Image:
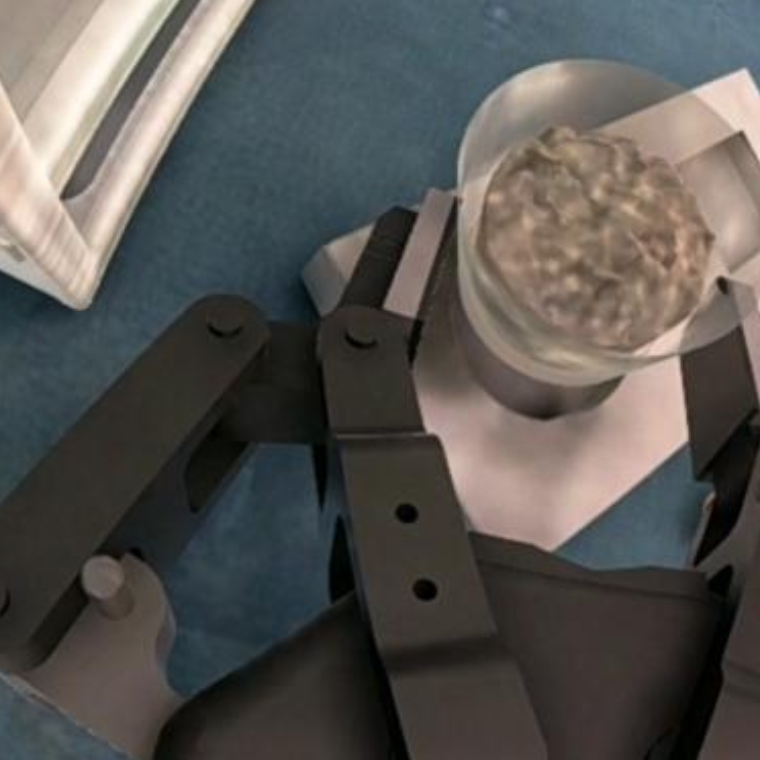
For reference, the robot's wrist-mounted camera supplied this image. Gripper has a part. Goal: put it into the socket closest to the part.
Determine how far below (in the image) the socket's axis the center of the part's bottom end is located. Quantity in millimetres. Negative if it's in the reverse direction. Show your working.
Leading end at (564, 283), socket at (550, 313)
Gap along the axis ≈ 12.9 mm
Pushed straight in, it lands at (536, 294)
Its miss has a component of 22.5 px up in the image
Scale that way ≈ 4.21 px/mm
Offset = 22.5 / 4.21 = 5.3 mm
Answer: -5.3

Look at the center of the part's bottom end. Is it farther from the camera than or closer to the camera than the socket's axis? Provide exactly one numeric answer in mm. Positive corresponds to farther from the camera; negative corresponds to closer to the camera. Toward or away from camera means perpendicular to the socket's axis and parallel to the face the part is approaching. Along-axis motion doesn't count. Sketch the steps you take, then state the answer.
Leading end at (564, 283), socket at (550, 313)
Gap along the axis ≈ 12.9 mm
Pushed straight in, it lands at (536, 294)
Its miss has a component of 6.4 px closer to the camera
Scale that way ≈ 3.64 px/mm
Offset = 6.4 / 3.64 = 1.8 mm
Answer: -1.8

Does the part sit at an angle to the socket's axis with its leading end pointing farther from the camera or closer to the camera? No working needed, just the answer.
farther

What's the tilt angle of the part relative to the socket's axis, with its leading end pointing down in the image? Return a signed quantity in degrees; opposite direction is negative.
+15

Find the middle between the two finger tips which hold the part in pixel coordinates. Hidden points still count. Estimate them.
(579, 283)

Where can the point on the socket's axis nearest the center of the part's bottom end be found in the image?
(578, 304)

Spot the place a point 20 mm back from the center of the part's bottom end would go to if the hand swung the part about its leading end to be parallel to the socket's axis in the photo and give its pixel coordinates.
(615, 263)

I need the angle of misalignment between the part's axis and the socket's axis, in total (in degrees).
18
